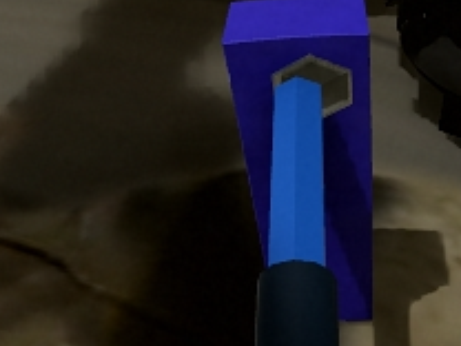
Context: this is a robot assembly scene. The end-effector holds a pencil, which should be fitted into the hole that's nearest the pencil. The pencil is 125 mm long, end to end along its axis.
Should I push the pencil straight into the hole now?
No. Swing the pencil's rear end 9° closer to the camera, pivoting on its leading end. Move the pencil 2.5 mm right. Then push it straight in.
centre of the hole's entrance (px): (312, 88)
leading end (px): (298, 95)
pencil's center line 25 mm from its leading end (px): (298, 187)
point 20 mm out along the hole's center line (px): (312, 146)
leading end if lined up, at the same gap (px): (312, 92)
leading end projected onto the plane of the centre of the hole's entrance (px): (298, 91)
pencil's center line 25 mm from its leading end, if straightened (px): (296, 170)
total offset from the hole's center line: 2.6 mm
